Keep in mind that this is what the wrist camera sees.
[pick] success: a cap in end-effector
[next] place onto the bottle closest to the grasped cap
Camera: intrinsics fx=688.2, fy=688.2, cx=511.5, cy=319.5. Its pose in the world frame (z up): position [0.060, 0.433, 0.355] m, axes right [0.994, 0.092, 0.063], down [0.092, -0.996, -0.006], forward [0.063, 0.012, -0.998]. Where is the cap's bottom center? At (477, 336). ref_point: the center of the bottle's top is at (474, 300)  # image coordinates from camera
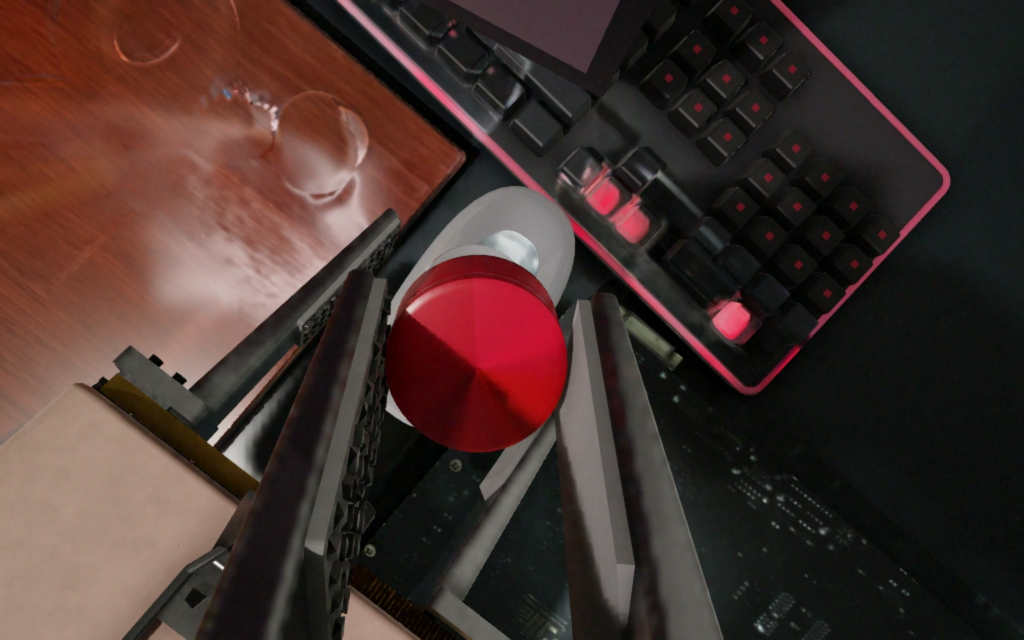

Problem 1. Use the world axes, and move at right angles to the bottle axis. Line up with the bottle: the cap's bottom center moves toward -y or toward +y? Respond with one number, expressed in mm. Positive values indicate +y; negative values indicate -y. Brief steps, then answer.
Move to the right ≈ -0.4 mm, along [1.00, 0.09, 0.00]
Move toward the bottom of the picture ≈ -7.4 mm, along [0.09, -1.00, 0.00]
y: -0.4 × 0.09 + -7.4 × -1.0 = 7.4 mm
So: 7.4
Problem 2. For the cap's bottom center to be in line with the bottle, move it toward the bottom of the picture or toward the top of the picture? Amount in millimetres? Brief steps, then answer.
Bottom at (477, 336), bottle at (474, 300)
Gap along the axis ≈ 27.2 mm
Pushed straight on, it lands at (475, 334)
Its miss has a component of 33.2 px toward the bottom of the picture
Scale that way ≈ 4.48 px/mm
Offset = 33.2 / 4.48 = 7.4 mm
So: up, 7.4 mm
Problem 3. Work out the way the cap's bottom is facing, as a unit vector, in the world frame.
[-0.01, 0.28, -0.96]
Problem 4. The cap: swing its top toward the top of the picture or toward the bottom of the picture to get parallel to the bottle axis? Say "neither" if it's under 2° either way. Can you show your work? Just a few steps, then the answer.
Bottom at (477, 336)
10 mm back along its center line: (477, 353)
If it were straight, that would be at (478, 337)
The difference has a component of 16.3 px toward the bottom of the picture
At about 5.89 px/mm, that's 16.3 / 5.89 = 2.8 mm
Its top leans asin(2.8 / 10) = 16° that way, so its bottom points toward the top of the picture
So: up
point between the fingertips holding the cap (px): (477, 344)
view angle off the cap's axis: 17°
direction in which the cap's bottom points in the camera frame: [-0.05, -0.27, 0.96]
